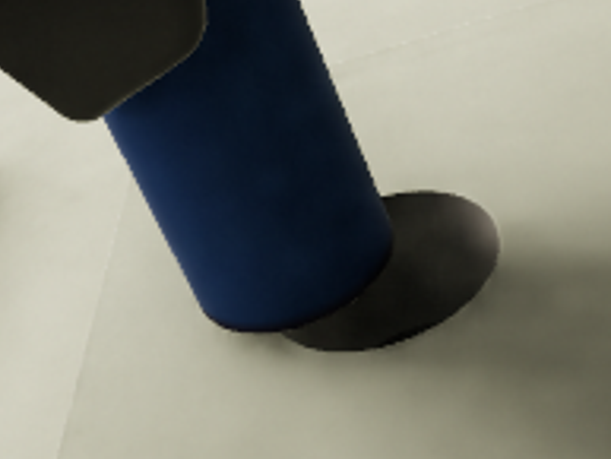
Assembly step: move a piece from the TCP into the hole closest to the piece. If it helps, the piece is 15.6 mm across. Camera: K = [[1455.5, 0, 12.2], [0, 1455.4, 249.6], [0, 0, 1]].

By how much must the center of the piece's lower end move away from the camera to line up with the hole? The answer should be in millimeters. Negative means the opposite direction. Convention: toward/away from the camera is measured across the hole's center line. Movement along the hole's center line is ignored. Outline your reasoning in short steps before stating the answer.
Leading end at (295, 267), hole at (378, 267)
Gap along the axis ≈ 0.5 mm
Pushed straight in, it lands at (297, 271)
Its miss has a component of 28.5 px farther from the camera
Scale that way ≈ 7.94 px/mm
Offset = 28.5 / 7.94 = 3.6 mm
Answer: -3.6

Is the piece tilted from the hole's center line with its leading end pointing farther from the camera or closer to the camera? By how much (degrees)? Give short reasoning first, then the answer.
Leading end at (295, 267)
10 mm back along its center line: (248, 165)
If it were straight, that would be at (246, 166)
The difference has a component of 0.5 px farther from the camera
At about 7.14 px/mm, that's 0.5 / 7.14 = 0.1 mm
Its top leans asin(0.1 / 10) = 1° that way, so its leading end points closer to the camera
Answer: closer, 1°

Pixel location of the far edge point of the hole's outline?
(348, 207)

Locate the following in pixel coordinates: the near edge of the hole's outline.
(413, 335)

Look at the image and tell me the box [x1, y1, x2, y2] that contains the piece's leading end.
[200, 201, 396, 338]

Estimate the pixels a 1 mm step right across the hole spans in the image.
13.9

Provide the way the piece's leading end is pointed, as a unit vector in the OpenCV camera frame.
[0.44, 0.75, 0.49]

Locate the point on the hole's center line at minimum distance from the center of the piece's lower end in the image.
(376, 262)
